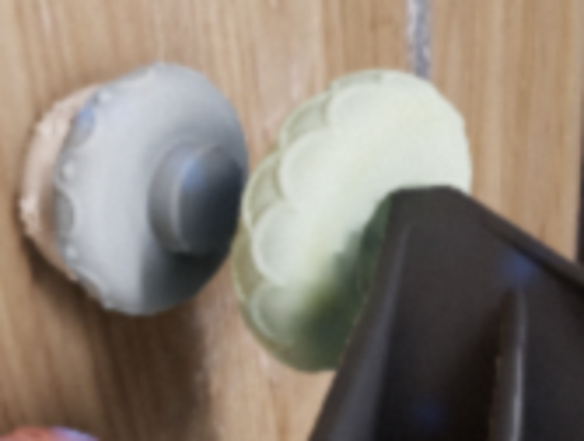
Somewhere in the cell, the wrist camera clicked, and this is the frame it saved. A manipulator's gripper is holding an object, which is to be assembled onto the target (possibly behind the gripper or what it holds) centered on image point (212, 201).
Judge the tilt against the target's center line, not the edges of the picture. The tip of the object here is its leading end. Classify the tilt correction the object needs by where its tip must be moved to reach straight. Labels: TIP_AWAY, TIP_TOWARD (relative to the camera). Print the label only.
TIP_TOWARD

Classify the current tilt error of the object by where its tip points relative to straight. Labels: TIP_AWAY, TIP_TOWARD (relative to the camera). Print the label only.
TIP_AWAY

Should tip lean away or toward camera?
toward

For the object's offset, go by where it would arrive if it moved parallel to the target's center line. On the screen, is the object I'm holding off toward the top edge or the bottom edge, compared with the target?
top

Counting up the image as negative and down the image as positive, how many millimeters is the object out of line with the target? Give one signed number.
-3 mm

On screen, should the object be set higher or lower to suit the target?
lower

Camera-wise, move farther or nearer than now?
Nearer

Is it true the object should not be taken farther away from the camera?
Yes

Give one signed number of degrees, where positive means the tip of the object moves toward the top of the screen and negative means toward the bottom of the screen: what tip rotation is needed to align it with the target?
-10

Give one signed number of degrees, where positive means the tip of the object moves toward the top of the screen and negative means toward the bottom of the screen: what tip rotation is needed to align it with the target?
-10

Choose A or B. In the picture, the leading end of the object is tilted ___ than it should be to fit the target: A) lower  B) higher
B
